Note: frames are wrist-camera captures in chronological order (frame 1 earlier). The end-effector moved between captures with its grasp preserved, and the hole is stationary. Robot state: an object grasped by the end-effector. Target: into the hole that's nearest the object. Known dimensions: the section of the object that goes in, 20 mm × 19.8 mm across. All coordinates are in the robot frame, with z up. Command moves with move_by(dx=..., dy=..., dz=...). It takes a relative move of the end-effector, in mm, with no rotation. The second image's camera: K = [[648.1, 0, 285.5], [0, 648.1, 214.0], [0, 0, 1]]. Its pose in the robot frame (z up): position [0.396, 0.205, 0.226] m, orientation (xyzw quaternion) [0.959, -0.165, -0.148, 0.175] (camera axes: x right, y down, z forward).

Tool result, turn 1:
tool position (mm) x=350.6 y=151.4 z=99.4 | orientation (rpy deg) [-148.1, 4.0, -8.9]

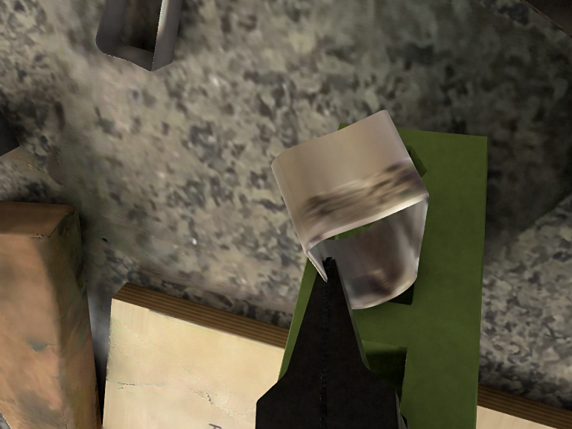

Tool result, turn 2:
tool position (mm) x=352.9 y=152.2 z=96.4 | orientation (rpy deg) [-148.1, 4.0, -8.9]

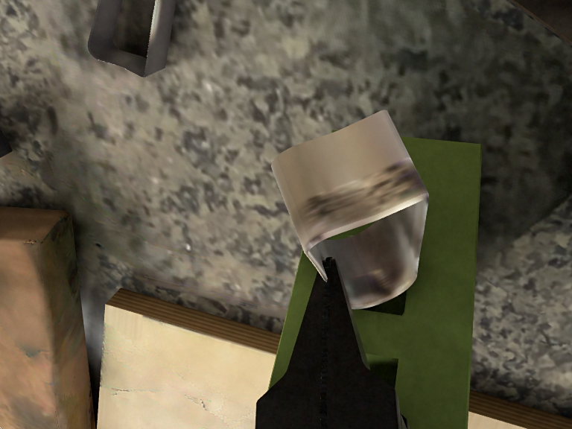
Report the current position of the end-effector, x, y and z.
x=352.9 y=152.2 z=96.4

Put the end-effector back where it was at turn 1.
move_by(dx=-2.3, dy=-0.8, dz=3.0)

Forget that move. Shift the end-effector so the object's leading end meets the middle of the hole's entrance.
move_by(dx=-3.0, dy=-3.6, dz=-6.5)
